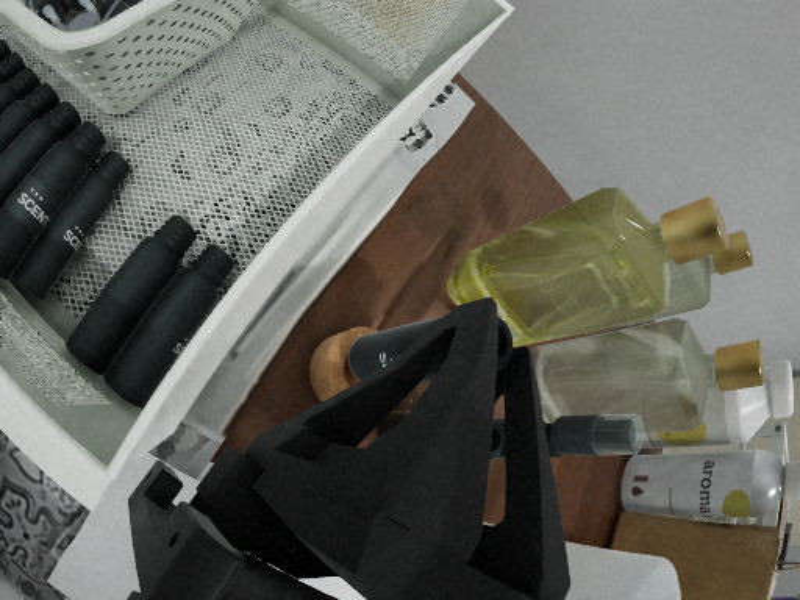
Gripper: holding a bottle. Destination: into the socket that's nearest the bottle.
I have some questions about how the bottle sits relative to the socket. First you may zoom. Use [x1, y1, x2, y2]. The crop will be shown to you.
[300, 290, 460, 450]
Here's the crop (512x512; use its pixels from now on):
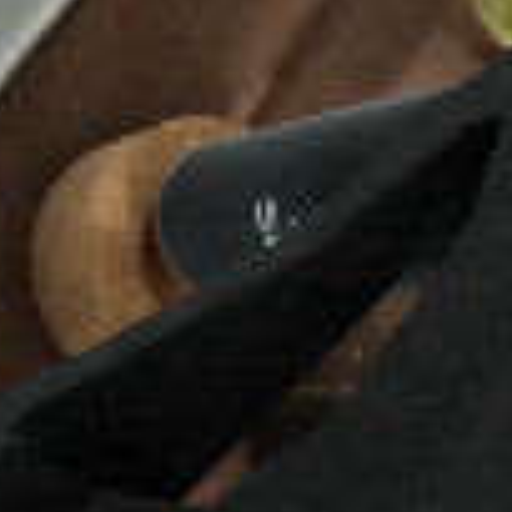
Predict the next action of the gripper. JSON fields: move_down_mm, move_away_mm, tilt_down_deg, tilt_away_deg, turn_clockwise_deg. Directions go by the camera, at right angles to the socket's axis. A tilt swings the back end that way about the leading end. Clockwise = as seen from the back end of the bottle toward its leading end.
{"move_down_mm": 4.7, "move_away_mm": 3.1, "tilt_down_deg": -2, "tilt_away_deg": -2, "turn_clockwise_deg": 0}
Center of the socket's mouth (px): (214, 254)
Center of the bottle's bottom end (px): (221, 221)
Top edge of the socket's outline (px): (200, 174)
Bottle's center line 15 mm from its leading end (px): (274, 214)
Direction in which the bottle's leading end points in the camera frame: [-0.55, 0.19, 0.82]
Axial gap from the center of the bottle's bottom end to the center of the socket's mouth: 10.5 mm
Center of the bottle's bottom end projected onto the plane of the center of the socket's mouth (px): (191, 227)
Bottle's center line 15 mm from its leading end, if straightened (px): (271, 211)
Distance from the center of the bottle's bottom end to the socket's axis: 5.6 mm
